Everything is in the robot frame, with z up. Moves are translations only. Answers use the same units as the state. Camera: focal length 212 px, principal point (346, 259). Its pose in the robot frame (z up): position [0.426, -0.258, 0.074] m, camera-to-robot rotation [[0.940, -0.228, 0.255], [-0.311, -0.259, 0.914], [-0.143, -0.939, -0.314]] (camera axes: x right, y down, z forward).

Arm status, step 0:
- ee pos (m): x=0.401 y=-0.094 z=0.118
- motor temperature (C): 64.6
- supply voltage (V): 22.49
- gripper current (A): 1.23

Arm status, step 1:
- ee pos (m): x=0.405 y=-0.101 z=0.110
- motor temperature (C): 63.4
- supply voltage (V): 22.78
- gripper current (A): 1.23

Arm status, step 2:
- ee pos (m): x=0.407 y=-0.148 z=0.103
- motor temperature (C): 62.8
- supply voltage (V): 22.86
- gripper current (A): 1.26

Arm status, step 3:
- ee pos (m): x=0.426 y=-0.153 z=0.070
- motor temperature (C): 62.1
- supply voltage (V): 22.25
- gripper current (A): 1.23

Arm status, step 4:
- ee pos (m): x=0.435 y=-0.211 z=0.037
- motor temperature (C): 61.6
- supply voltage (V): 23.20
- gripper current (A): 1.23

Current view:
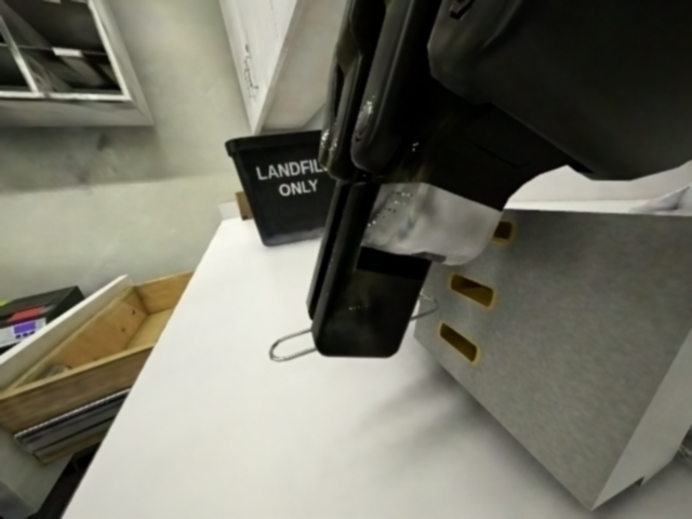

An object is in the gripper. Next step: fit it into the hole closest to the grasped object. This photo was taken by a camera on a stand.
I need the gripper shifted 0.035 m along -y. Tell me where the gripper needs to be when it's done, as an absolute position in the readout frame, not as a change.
x=0.435 y=-0.246 z=0.037
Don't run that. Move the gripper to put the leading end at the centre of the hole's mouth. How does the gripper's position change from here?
x=0.013 y=0.000 z=-0.001
